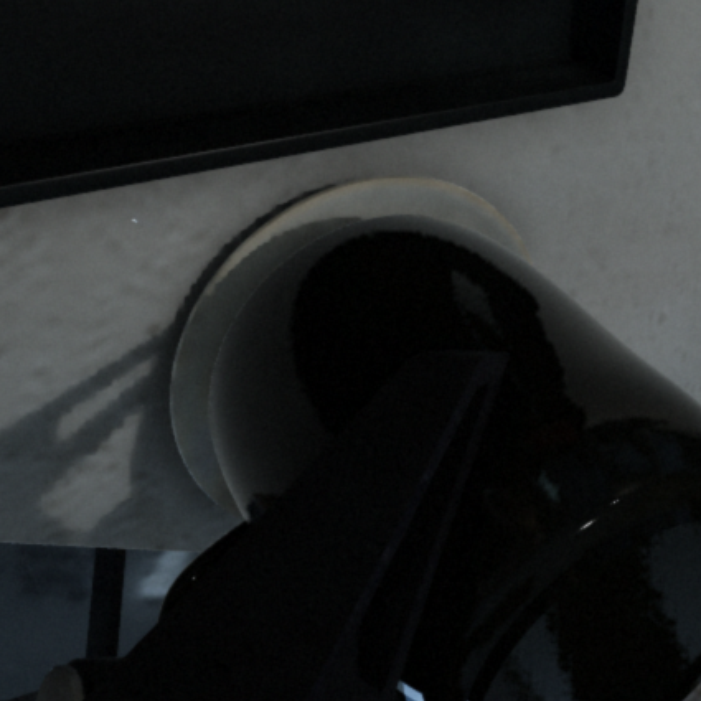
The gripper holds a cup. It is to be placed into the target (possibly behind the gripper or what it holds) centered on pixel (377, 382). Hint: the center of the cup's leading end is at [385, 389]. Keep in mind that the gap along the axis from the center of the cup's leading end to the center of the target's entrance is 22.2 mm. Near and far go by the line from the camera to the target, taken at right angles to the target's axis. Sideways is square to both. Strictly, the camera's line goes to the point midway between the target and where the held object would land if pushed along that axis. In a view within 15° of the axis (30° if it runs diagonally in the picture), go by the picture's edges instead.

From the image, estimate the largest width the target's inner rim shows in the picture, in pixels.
379 px

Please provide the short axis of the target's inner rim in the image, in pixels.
293 px

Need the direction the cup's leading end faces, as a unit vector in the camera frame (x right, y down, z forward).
[-0.45, -0.52, 0.73]

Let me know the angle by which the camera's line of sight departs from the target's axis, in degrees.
41 degrees

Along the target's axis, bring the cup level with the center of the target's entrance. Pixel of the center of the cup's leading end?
[349, 349]

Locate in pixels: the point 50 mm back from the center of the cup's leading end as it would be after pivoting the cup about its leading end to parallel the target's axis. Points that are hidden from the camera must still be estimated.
[493, 511]

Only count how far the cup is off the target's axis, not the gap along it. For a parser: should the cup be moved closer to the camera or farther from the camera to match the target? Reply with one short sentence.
It should be moved farther from the camera.

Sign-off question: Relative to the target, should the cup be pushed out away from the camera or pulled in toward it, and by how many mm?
Out away from the camera, 16 mm

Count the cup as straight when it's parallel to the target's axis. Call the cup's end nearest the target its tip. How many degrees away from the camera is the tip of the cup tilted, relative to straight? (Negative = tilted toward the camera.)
3°
